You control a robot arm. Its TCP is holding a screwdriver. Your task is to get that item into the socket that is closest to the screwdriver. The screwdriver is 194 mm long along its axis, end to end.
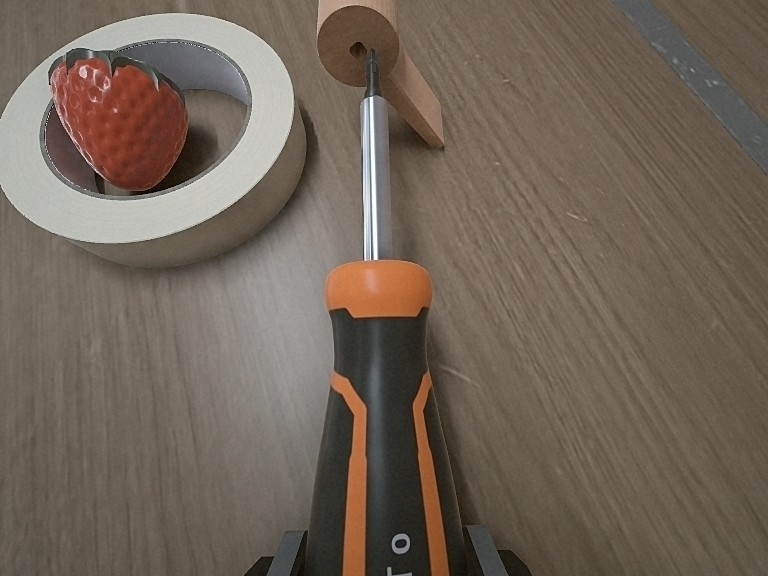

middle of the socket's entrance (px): (358, 50)
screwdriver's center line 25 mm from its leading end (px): (374, 121)
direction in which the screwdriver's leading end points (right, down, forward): [-0.03, -0.99, 0.15]
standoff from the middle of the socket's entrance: 0.006 m
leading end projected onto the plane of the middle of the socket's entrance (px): (372, 36)
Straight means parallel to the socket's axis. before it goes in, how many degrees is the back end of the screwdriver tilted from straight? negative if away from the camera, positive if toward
-9.6°
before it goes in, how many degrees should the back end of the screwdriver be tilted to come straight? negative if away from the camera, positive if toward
+9.6°
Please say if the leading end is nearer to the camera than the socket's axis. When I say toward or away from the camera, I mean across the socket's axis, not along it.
yes
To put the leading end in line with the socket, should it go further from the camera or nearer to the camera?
further
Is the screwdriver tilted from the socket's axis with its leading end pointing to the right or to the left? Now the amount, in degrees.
left, 0.7°
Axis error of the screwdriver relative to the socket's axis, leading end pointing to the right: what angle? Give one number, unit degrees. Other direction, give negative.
-0.7
